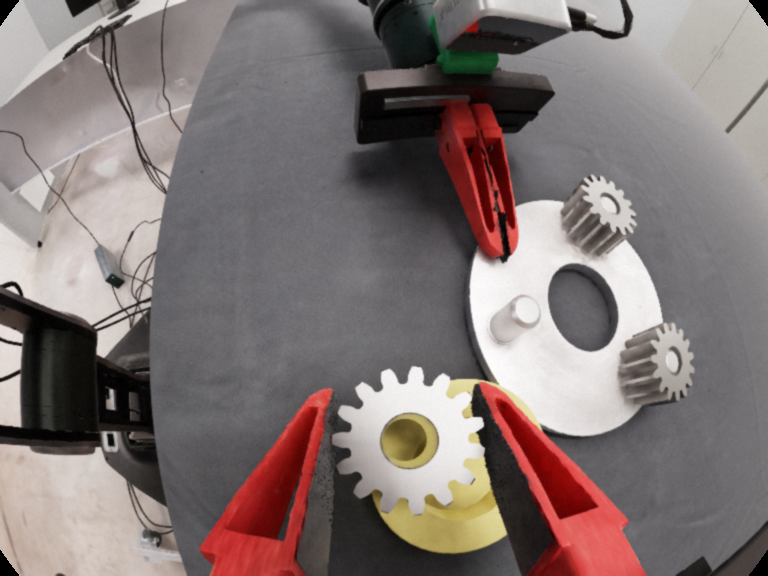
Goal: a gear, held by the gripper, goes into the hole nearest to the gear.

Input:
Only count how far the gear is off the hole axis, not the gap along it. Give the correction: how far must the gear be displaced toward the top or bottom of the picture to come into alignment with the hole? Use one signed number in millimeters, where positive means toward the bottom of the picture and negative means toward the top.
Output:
+14.7 mm

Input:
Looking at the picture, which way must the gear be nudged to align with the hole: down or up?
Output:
Down

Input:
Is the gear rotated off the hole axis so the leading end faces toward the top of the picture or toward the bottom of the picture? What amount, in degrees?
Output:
down, 5 degrees
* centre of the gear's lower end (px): (404, 439)
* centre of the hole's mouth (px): (465, 470)
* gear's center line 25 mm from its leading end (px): (409, 440)
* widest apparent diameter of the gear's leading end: 122 px
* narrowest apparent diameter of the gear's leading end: 117 px
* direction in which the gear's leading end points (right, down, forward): [0.01, 0.45, 0.89]
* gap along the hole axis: 10.9 mm
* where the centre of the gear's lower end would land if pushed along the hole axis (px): (401, 437)
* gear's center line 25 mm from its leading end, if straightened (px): (415, 448)
